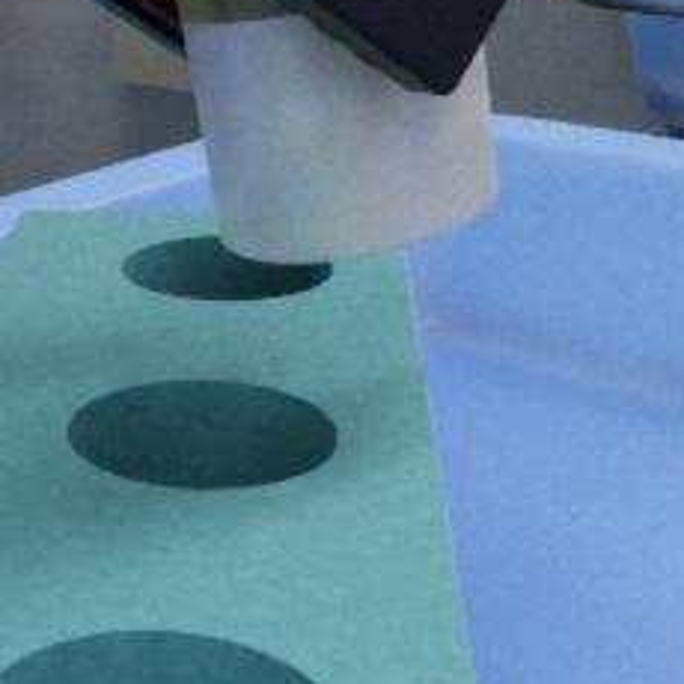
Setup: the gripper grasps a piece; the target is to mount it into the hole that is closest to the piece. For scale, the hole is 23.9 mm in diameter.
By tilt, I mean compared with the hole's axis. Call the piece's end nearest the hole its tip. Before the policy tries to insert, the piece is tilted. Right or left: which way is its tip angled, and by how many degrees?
Right, 11.4 degrees
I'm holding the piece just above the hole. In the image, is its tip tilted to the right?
Yes
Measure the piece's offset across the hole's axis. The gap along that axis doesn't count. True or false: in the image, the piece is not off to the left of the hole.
True
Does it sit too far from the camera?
Yes.
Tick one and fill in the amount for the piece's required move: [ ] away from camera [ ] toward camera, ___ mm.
Toward camera, 7.4 mm
